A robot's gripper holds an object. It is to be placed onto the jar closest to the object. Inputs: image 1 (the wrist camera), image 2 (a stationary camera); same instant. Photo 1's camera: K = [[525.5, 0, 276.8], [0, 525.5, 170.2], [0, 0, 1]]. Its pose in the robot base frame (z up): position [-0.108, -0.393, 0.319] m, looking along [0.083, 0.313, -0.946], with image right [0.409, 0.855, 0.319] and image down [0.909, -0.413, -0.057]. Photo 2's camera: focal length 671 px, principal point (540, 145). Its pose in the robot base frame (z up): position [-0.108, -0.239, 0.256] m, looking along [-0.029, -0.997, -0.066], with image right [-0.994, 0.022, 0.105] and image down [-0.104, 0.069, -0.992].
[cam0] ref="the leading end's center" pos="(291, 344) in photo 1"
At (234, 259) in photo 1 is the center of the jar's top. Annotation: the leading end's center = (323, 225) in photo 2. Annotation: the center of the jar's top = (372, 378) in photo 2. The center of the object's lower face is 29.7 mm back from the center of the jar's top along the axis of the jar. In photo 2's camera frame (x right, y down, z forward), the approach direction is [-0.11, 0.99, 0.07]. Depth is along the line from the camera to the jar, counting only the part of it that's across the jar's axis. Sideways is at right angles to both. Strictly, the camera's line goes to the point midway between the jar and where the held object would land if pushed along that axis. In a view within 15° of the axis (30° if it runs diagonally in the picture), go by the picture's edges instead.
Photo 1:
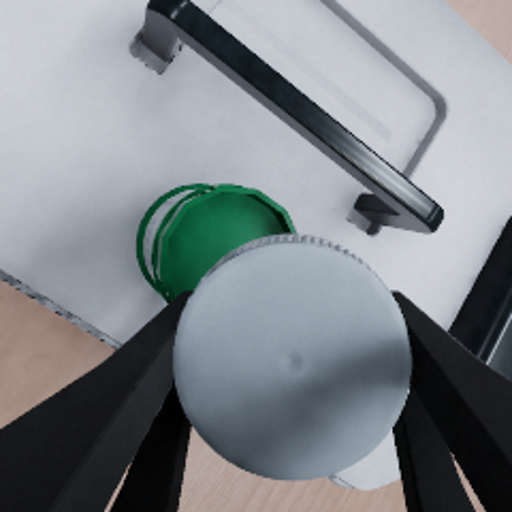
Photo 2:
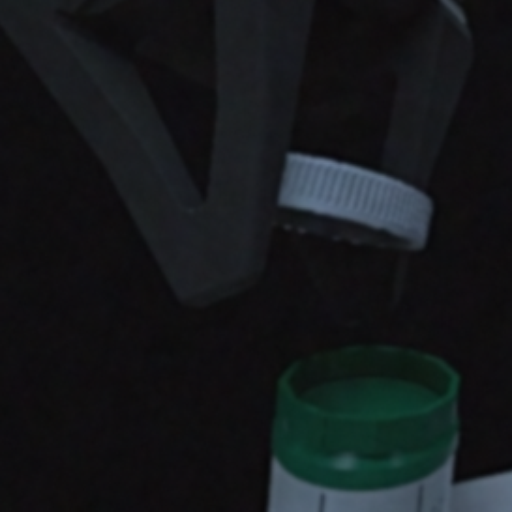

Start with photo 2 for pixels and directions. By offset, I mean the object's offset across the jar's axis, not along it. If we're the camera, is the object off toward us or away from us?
away from us

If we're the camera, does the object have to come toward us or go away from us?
toward us

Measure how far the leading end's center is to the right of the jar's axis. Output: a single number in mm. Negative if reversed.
-12

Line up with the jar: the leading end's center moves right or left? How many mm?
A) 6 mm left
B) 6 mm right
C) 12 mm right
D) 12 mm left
C

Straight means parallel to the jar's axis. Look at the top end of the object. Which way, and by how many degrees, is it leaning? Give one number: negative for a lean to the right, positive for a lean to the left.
-10°

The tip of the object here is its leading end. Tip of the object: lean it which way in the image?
Right

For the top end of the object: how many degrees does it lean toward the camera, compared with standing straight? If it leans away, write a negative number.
-19°

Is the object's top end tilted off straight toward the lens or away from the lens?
Away from the lens, 19 degrees.
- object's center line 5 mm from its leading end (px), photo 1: (291, 353)
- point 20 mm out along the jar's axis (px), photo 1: (257, 269)
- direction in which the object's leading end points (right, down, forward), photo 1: [0.04, -0.01, 1.00]
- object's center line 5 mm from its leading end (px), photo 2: (329, 201)
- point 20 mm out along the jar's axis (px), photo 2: (381, 281)
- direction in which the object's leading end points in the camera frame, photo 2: [-0.18, 0.94, -0.29]
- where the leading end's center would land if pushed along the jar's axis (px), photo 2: (311, 368)
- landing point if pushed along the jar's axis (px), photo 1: (248, 312)
